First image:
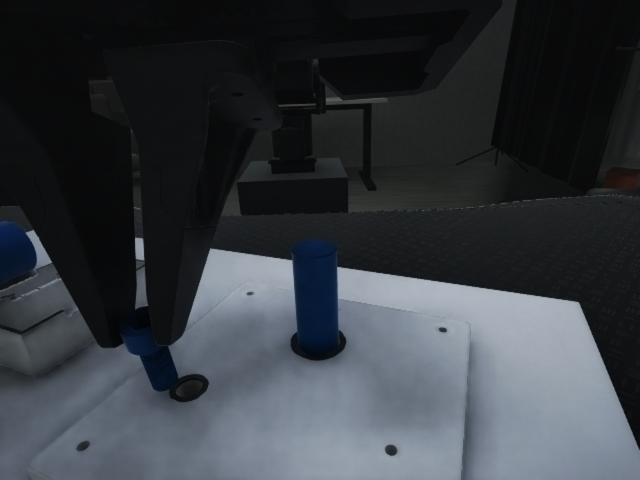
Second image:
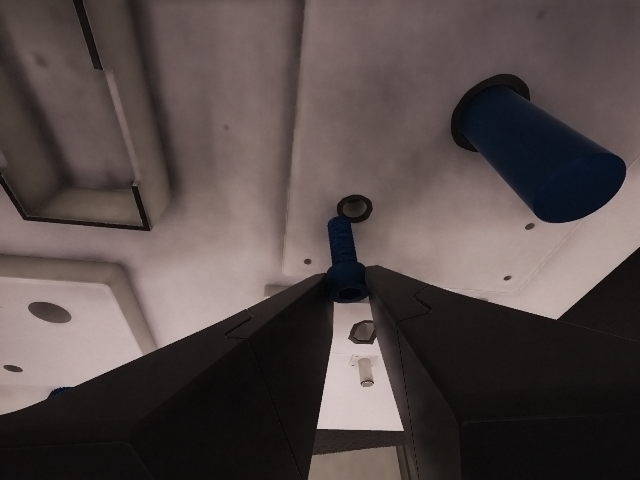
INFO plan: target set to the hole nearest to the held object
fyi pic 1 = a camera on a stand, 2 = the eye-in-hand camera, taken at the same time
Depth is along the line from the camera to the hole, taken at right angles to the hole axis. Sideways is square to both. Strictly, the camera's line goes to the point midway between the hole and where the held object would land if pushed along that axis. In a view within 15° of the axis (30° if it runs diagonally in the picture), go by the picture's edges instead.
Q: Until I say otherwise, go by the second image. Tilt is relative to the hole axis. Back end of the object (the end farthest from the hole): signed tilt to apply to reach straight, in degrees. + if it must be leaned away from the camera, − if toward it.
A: -11°
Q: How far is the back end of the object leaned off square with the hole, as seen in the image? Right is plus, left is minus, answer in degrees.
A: 2°
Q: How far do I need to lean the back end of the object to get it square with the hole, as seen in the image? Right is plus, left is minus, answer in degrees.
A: -2°
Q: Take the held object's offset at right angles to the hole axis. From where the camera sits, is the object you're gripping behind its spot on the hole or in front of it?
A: Behind
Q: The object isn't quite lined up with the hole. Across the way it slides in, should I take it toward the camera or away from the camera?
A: toward
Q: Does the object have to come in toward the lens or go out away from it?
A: in
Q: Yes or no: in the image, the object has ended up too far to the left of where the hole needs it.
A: Yes
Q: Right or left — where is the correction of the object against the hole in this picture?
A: Right
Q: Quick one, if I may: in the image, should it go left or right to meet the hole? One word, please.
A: right
